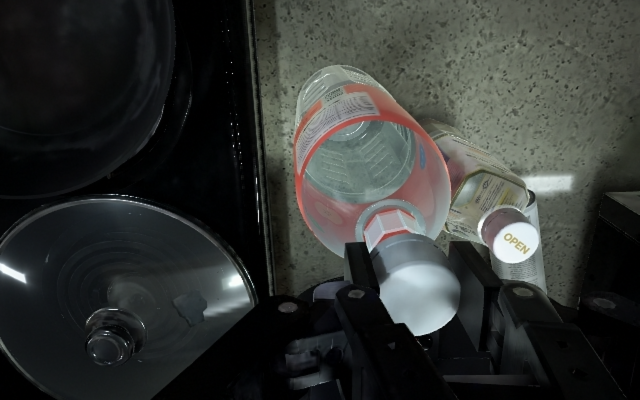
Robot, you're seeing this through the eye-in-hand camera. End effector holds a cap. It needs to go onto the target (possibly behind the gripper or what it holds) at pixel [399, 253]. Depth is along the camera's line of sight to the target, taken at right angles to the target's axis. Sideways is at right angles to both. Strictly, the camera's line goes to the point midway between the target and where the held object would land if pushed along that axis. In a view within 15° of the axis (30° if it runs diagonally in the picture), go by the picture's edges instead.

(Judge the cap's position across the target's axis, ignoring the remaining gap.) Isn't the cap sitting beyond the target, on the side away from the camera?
No

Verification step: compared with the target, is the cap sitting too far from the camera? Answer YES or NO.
NO

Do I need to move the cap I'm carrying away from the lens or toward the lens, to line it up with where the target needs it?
I need to move it away from the lens.
